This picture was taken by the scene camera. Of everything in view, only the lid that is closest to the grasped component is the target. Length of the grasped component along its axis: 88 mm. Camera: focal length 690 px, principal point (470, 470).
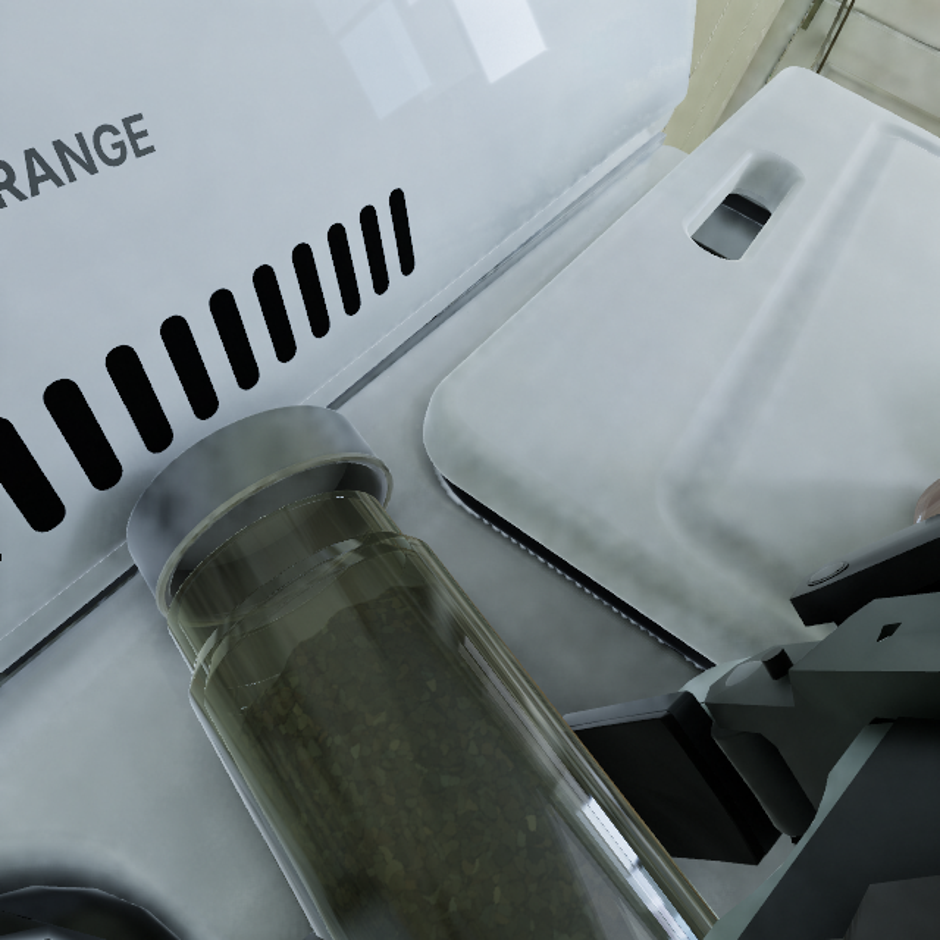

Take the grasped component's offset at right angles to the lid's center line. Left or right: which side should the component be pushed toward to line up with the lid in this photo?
right
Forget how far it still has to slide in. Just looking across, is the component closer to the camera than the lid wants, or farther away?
closer
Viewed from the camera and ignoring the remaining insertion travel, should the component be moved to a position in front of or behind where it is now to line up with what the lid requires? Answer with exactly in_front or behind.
behind
